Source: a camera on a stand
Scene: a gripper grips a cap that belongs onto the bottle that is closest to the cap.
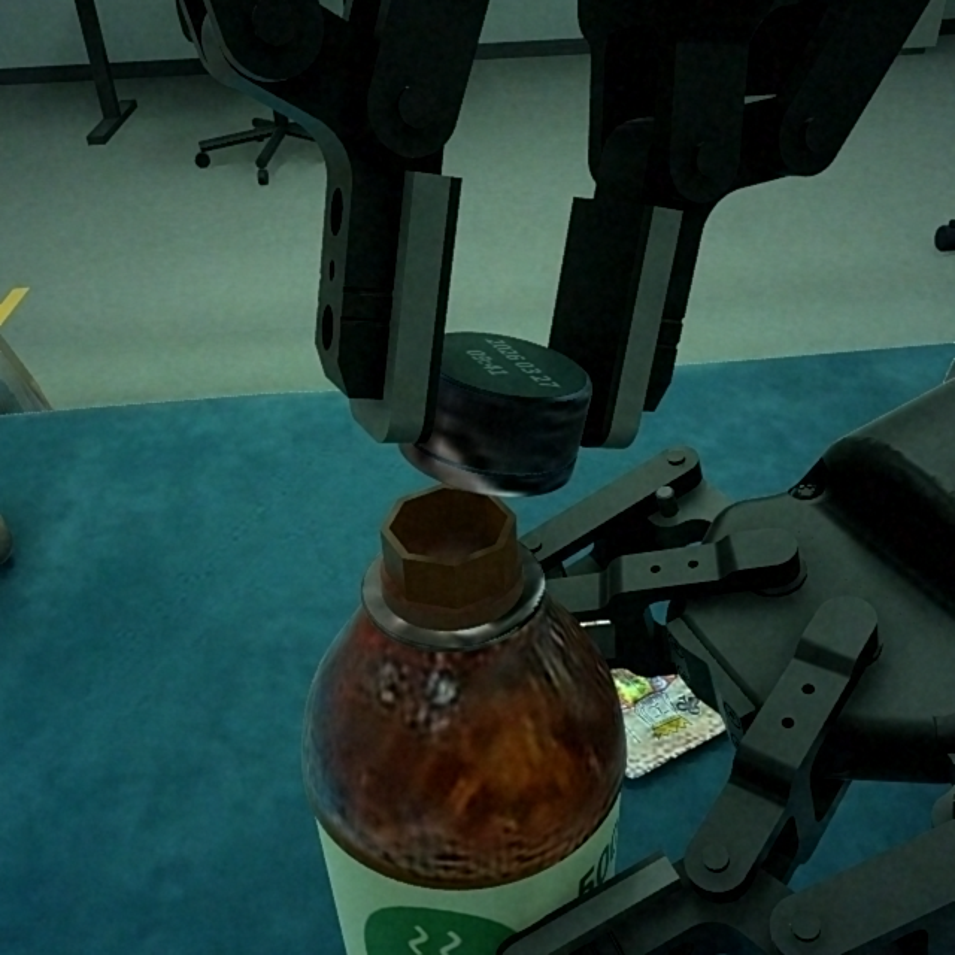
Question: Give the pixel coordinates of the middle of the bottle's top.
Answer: (447, 521)
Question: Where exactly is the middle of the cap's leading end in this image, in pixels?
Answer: (485, 453)
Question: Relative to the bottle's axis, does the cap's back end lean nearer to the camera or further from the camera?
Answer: Further
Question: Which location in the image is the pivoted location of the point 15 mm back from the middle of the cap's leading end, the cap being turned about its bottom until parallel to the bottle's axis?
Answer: (482, 370)
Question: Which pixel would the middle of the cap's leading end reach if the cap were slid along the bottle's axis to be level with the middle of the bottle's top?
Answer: (488, 526)
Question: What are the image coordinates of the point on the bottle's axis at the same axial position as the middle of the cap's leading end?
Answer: (443, 448)
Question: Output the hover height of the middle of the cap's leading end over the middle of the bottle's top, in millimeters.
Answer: 15 mm
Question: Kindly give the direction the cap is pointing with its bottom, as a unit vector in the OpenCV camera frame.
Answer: [-0.18, 0.88, 0.45]
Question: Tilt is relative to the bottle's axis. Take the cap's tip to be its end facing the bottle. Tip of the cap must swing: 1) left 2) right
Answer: 2
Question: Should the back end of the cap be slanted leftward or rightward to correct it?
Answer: It should be slanted leftward.
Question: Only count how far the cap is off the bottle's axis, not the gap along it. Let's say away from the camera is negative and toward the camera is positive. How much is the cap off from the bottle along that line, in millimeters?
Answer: +2 mm
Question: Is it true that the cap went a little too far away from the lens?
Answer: No
